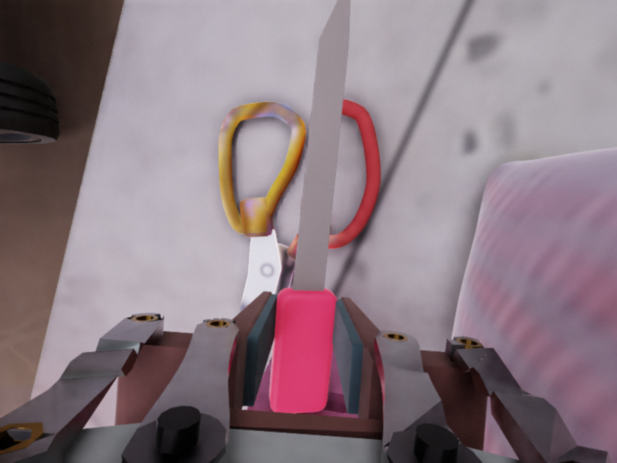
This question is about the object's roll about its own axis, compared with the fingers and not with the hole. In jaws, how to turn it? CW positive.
+13°

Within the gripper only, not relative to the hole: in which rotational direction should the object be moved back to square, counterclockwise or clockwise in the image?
Clockwise

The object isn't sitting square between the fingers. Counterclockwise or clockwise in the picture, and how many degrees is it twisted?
Counterclockwise, 13°

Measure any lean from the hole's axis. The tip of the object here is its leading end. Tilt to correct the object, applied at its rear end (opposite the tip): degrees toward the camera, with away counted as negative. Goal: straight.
2°

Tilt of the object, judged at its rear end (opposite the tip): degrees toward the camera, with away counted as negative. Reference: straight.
-2°

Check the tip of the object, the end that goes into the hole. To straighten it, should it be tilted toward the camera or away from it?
Away from it

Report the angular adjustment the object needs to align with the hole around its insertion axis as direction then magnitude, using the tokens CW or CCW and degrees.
CW 21

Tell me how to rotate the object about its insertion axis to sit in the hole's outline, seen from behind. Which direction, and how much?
Clockwise, 21 degrees

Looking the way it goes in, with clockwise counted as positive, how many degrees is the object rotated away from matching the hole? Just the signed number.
-21

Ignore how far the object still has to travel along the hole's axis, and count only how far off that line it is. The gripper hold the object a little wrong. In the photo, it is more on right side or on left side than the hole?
Left side

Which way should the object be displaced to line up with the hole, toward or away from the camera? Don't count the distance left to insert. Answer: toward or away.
away

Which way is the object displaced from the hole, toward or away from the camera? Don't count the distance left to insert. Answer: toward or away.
toward
